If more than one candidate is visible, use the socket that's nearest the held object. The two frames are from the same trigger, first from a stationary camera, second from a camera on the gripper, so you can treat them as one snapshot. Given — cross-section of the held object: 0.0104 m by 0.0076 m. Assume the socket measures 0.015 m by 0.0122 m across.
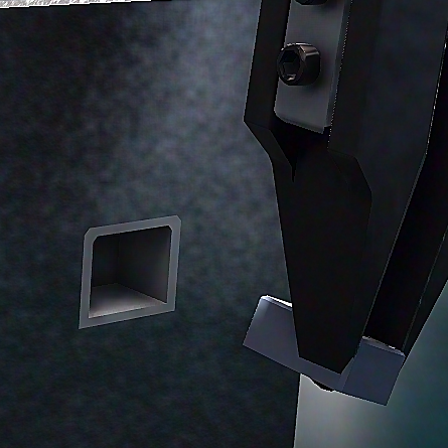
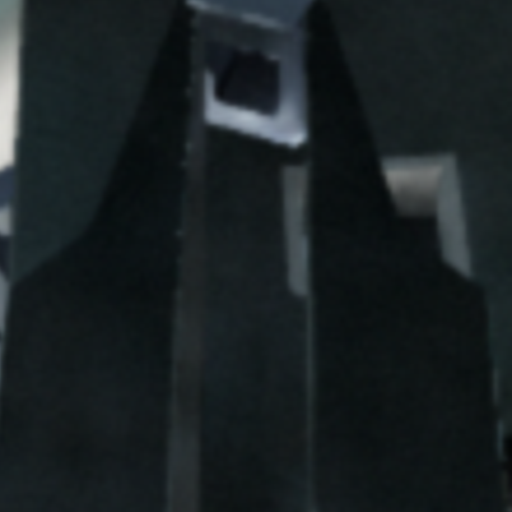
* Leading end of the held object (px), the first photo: (274, 326)
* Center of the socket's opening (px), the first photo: (130, 270)
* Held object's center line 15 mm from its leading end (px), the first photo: (349, 361)
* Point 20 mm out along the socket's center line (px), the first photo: (225, 308)
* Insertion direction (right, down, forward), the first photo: [-0.57, -0.21, 0.79]
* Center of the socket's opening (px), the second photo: (374, 223)
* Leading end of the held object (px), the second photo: (260, 102)
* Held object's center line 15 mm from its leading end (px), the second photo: (257, 12)
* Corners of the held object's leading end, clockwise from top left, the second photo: (221, 57), (324, 84), (301, 150), (195, 121)
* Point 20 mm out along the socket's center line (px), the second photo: (372, 131)
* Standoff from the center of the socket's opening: 19.7 mm
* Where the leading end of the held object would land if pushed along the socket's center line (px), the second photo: (274, 194)
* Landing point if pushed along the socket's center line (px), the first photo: (180, 288)
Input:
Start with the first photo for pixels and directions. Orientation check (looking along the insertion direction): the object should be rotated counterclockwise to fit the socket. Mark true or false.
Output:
True
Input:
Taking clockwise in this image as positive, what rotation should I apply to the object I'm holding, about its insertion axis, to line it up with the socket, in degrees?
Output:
-20.8°
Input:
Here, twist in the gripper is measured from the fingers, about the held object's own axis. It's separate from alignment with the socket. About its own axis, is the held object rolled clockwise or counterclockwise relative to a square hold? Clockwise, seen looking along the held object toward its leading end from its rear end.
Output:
Clockwise
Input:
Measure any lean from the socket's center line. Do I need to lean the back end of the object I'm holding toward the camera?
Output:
No.
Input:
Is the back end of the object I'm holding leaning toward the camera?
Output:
Yes.
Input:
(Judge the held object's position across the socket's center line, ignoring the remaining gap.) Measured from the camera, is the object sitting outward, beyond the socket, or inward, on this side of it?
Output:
Outward
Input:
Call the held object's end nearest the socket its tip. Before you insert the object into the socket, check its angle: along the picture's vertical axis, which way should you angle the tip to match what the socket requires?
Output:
Down
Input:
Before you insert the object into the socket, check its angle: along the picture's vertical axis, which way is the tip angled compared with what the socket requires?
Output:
Up
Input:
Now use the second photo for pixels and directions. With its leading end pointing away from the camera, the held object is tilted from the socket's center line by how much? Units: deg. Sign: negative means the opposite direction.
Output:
-1.3
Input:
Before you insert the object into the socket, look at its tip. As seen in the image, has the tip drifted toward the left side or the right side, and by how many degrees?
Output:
The left side, 3.3 degrees
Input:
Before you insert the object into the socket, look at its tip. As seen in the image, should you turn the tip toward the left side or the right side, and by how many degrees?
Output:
The right side, 3.3 degrees
